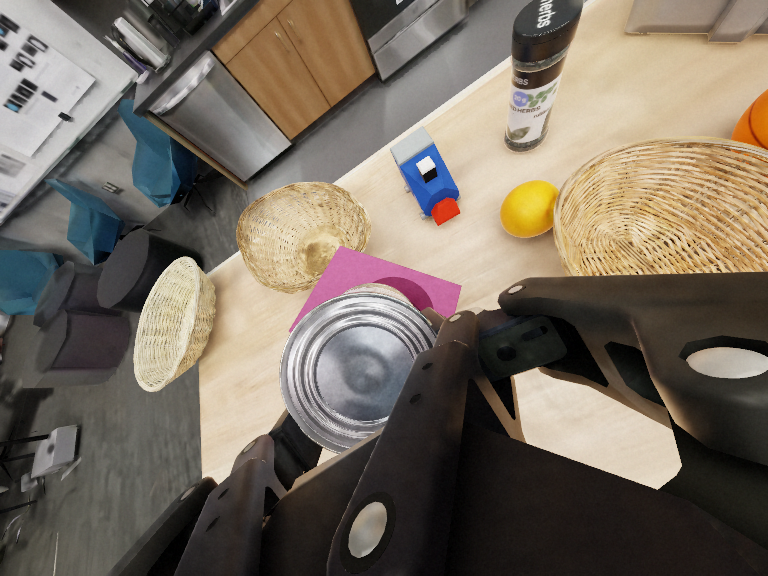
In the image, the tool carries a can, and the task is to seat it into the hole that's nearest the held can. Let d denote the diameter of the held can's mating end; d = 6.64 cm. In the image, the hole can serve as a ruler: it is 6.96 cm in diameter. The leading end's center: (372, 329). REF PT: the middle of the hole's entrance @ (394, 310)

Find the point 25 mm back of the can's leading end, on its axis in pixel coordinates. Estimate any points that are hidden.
(371, 339)
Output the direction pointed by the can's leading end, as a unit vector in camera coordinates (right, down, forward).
[-0.01, -0.07, 1.00]
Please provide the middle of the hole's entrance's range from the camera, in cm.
20.7 cm
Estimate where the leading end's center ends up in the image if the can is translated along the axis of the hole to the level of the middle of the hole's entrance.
(373, 340)
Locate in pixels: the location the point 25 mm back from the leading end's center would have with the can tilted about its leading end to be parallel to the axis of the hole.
(372, 316)
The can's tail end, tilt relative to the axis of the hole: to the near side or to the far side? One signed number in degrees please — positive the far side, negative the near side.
-33
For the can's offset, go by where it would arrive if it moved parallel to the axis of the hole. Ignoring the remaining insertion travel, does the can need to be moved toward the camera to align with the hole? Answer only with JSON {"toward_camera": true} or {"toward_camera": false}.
{"toward_camera": false}
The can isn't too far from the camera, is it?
No, it isn't.
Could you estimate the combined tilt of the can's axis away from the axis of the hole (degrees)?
33
